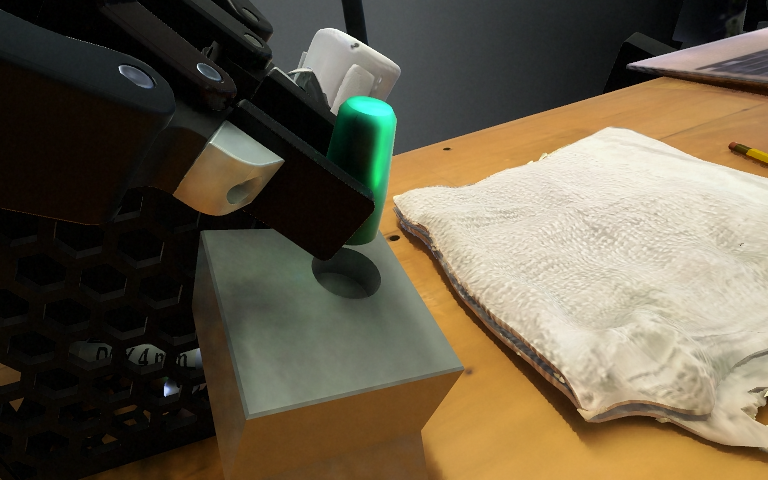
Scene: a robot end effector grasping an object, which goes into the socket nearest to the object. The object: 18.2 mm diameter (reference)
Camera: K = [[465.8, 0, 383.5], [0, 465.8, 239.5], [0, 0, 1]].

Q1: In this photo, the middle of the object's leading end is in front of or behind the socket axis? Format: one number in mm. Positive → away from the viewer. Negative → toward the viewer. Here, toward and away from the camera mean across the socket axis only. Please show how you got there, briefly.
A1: Leading end at [346, 225], socket at [346, 271]
Gap along the axis ≈ 17.3 mm
Pushed straight in, it lands at [330, 269]
Its miss has a component of 3.7 px toward the viewer
Scale that way ≈ 2.21 px/mm
Offset = 3.7 / 2.21 = 1.7 mm
=> -1.7
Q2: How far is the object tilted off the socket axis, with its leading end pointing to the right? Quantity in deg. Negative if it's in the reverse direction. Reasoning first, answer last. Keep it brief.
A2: Leading end at [346, 225]
30 mm back along its center line: [368, 124]
If it were straight, that would be at [380, 128]
The difference has a component of 13.0 px to the left
At about 4.22 px/mm, that's 13.0 / 4.22 = 3.1 mm
Its back end leans asin(3.1 / 30) = 6° that way, so its leading end points to the right
=> 6
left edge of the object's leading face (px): [315, 216]
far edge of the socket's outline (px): [354, 250]
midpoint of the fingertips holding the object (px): [354, 205]
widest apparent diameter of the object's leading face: 65 px
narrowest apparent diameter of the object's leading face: 37 px
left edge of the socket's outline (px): [312, 259]
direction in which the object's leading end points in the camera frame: [-0.22, 0.78, 0.58]
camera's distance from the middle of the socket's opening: 14.1 cm
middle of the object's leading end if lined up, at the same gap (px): [363, 227]
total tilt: 6°
